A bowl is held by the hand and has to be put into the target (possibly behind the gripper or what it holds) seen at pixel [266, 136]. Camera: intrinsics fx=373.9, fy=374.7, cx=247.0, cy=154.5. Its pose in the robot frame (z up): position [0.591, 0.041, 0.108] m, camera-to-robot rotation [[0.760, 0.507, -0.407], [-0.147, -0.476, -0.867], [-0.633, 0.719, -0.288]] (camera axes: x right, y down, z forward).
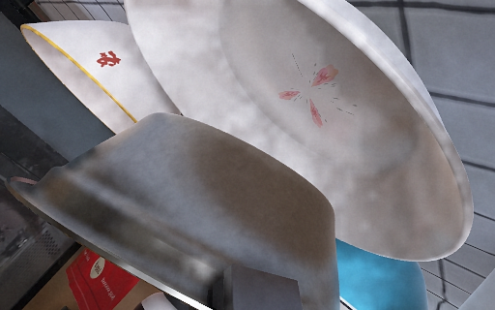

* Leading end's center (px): (240, 166)
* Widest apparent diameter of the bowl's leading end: 205 px
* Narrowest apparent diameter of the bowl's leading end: 42 px
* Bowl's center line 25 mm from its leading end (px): (217, 210)
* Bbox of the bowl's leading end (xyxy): [151, 109, 334, 213]
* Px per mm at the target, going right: 2.0
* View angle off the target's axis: 69°
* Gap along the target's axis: 18 mm
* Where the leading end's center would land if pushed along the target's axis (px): (262, 141)
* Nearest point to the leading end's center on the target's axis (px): (243, 162)
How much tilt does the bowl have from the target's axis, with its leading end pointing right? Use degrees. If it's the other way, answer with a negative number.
-13
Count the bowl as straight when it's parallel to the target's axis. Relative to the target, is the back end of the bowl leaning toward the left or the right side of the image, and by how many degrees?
Toward the right side, 13 degrees
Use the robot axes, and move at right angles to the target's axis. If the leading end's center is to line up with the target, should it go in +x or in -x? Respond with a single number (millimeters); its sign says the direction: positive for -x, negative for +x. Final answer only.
-4
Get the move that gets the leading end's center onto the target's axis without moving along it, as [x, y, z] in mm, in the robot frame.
[3.7, 8.4, 0.0]
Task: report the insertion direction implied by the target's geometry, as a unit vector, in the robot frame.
[0.00, 0.00, -1.00]
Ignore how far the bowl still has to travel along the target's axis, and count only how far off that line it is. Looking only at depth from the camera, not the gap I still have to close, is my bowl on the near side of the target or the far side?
It's on the far side.
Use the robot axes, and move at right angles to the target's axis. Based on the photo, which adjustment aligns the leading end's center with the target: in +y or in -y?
+y
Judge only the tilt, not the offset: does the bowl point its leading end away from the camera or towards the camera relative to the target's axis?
Towards
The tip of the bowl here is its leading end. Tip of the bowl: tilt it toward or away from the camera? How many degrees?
Away, 3°
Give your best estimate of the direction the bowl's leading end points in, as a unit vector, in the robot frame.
[-0.18, 0.14, -0.97]
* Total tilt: 13°
